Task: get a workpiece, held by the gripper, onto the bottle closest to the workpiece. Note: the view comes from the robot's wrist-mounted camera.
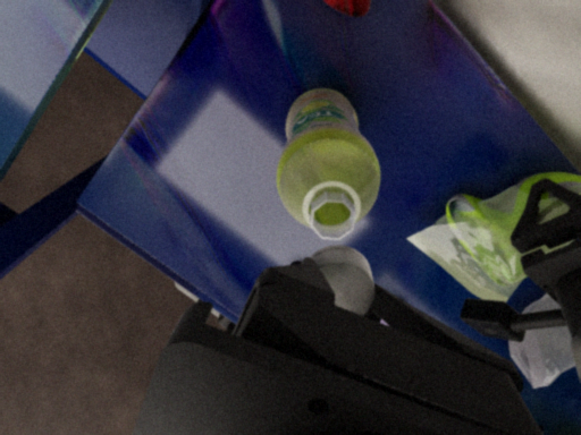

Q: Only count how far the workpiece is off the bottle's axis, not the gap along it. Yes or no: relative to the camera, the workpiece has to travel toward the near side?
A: Yes
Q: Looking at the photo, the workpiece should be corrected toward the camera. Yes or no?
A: Yes
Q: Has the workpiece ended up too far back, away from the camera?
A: Yes
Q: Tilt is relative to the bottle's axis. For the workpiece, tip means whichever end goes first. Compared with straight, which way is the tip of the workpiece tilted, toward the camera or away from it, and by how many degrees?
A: Away from the camera, 4.2°
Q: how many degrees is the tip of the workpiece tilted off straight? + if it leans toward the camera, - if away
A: -4.2°
